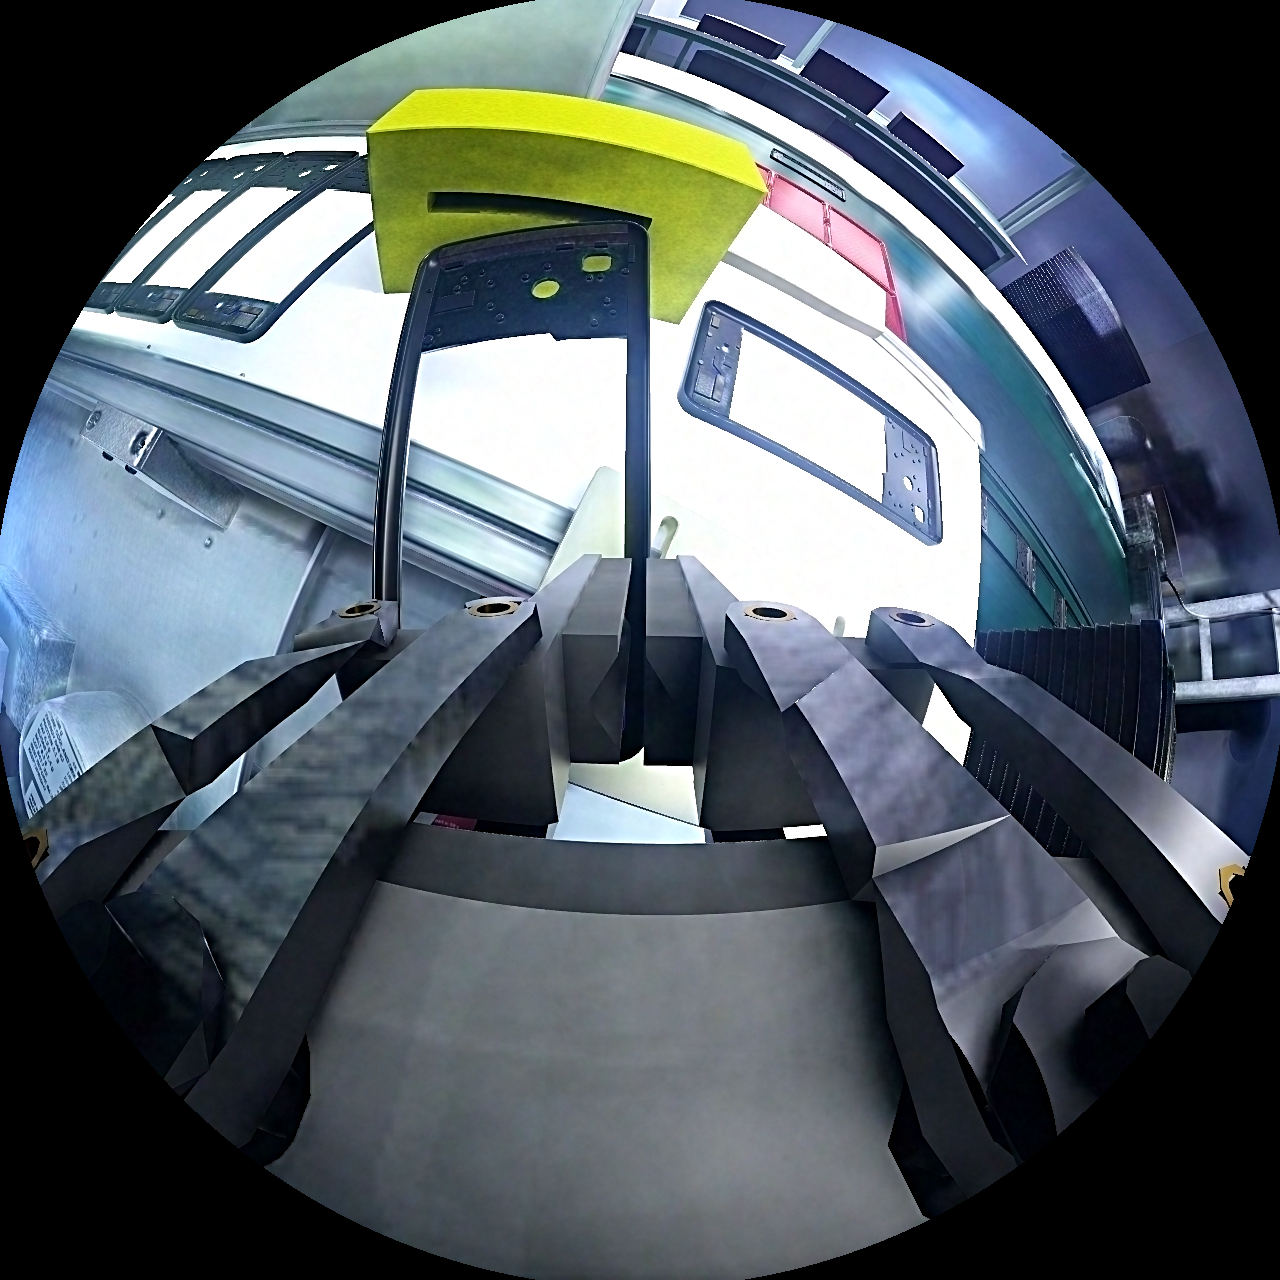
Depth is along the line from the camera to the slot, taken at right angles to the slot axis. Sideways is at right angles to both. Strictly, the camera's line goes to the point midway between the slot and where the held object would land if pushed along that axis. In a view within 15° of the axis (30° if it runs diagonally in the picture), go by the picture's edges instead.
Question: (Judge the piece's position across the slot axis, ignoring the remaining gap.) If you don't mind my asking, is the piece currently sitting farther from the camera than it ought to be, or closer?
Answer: farther
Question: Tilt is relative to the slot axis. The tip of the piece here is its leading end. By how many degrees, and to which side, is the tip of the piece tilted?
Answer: 3.2° to the left
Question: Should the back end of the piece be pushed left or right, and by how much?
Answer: Left, 3.2°
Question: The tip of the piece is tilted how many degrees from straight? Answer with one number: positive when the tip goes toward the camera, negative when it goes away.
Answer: +9.6°
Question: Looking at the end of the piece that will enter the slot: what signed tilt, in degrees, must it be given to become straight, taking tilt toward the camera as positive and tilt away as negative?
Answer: -9.6°
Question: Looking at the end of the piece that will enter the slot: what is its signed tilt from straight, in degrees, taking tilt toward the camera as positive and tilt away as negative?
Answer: 9.6°
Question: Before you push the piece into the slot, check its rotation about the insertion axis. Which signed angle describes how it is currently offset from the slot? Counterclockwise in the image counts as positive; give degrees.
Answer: +19.1°
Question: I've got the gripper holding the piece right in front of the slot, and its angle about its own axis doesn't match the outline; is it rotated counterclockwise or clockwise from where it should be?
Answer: It's rotated 19.1° counterclockwise from where it should be.
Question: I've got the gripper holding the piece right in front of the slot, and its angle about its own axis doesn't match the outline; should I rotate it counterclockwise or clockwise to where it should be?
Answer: Rotate it 19.1° clockwise.
